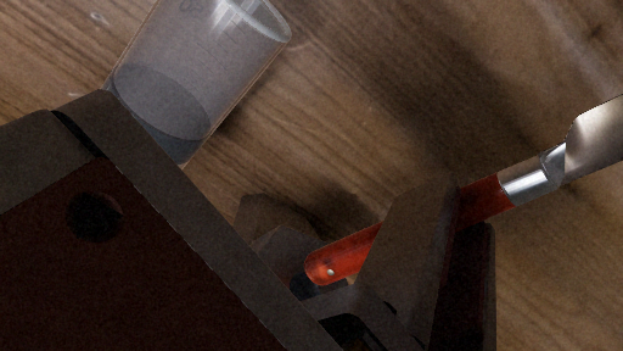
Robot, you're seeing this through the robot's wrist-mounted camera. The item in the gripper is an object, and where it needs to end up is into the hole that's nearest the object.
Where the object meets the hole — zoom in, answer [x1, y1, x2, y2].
[270, 210, 400, 340]
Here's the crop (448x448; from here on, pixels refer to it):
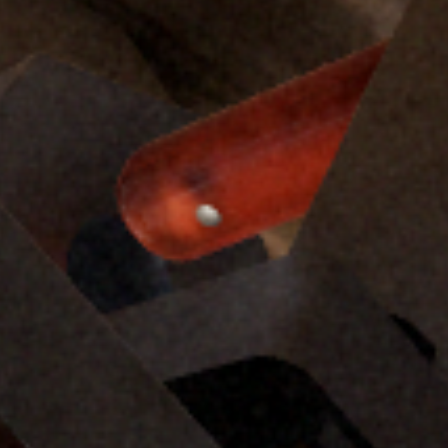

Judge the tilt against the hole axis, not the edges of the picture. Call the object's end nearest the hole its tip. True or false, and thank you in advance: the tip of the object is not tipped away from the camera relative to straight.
True

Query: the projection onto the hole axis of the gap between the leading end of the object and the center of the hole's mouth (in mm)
5 mm

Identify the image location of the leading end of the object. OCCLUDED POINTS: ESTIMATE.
x=138, y=214

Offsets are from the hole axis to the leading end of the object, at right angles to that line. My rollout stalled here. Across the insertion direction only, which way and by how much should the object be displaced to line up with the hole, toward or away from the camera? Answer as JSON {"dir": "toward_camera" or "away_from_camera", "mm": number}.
{"dir": "toward_camera", "mm": 2}

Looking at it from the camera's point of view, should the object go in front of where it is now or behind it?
front

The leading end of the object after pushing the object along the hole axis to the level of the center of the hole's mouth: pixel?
x=113, y=224

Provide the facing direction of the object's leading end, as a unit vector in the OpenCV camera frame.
[-0.70, 0.43, 0.57]

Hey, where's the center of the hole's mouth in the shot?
x=120, y=279

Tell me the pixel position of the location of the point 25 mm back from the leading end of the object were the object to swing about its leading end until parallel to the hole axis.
x=276, y=157
